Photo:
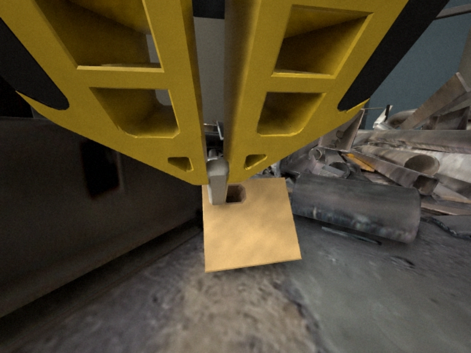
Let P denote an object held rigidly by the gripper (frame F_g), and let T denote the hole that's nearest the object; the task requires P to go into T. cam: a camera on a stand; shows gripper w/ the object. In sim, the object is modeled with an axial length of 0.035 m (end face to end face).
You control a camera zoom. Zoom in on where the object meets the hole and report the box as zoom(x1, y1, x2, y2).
zoom(160, 140, 260, 240)
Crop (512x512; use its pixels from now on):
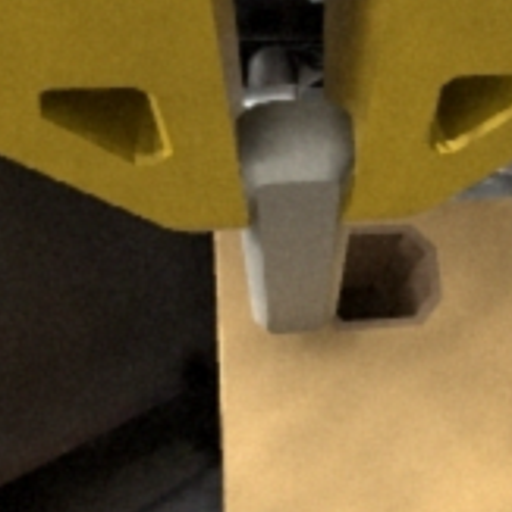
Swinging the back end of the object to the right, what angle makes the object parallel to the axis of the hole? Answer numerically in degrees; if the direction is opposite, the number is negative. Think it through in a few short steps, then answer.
Leading end at (293, 308)
30 mm back along its center line: (295, 168)
If it were straight, that would be at (324, 197)
The difference has a component of 30.0 px to the left
At about 16.84 px/mm, that's 30.0 / 16.84 = 1.8 mm
Its back end leans asin(1.8 / 30) = 3° that way, so its leading end points to the right
Answer: +3
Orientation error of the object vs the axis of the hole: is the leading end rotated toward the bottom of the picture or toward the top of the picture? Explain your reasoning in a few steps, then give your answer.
Leading end at (293, 308)
30 mm back along its center line: (295, 168)
If it were straight, that would be at (324, 197)
The difference has a component of 28.5 px toward the top of the picture
At about 15.6 px/mm, that's 28.5 / 15.6 = 1.8 mm
Its back end leans asin(1.8 / 30) = 3° that way, so its leading end points toward the bottom of the picture
Answer: down
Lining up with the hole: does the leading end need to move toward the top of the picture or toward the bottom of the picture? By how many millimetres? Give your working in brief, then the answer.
Leading end at (293, 308), hole at (375, 275)
Gap along the axis ≈ 0.5 mm
Pushed straight in, it lands at (293, 309)
Its miss has a component of 36.9 px toward the bottom of the picture
Scale that way ≈ 10.47 px/mm
Offset = 36.9 / 10.47 = 3.5 mm
Answer: up, 3.5 mm
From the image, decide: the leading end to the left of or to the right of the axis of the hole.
left
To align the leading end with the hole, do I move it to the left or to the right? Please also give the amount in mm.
right, 7.6 mm
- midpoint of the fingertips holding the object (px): (290, 180)
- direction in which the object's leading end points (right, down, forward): [-0.10, 0.41, 0.91]
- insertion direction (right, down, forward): [-0.16, 0.35, 0.92]
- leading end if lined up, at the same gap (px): (376, 274)
